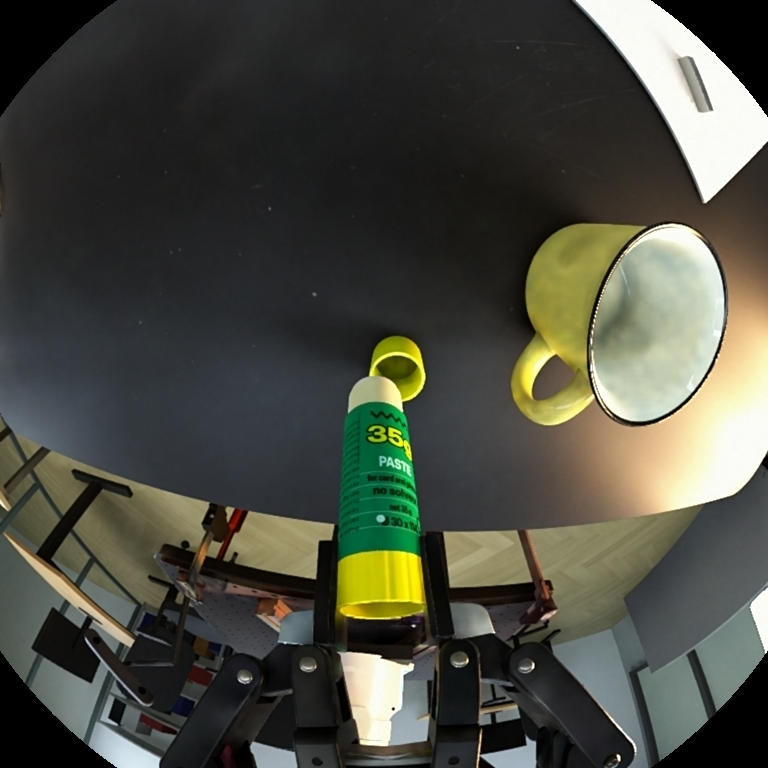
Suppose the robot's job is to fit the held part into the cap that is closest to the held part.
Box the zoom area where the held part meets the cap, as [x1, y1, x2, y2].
[260, 340, 530, 610]
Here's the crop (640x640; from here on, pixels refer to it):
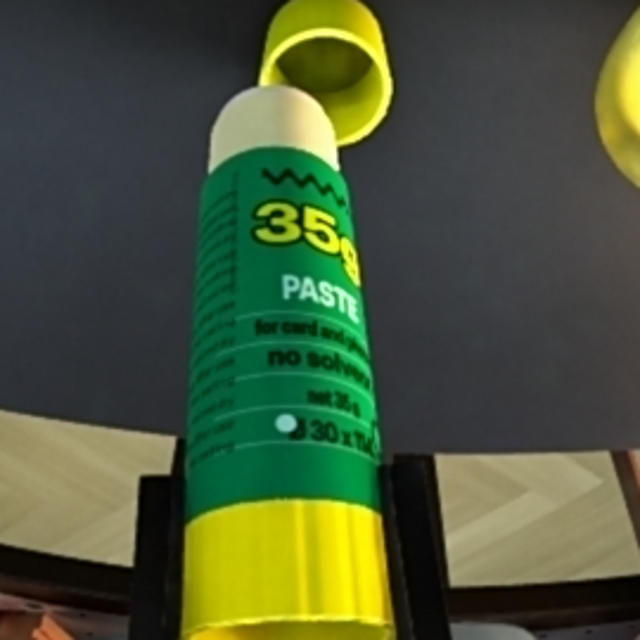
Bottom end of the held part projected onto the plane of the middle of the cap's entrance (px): (274, 109)
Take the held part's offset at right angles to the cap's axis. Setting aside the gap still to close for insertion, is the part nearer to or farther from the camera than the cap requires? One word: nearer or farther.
farther
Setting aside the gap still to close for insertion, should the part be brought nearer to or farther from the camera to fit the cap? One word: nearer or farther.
nearer
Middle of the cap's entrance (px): (324, 90)
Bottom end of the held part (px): (272, 127)
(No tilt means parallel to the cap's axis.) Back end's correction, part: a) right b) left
b
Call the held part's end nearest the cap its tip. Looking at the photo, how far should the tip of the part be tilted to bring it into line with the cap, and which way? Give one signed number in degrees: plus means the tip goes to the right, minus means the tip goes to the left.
4°
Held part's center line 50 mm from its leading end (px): (277, 305)
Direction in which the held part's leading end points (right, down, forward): [-0.04, -0.61, 0.79]
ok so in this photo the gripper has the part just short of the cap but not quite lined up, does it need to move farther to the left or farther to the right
farther to the right
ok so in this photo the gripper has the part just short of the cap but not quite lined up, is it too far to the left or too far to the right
too far to the left
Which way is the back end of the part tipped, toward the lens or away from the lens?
Away from the lens
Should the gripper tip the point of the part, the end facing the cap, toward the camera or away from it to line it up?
Away from it
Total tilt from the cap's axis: 11°
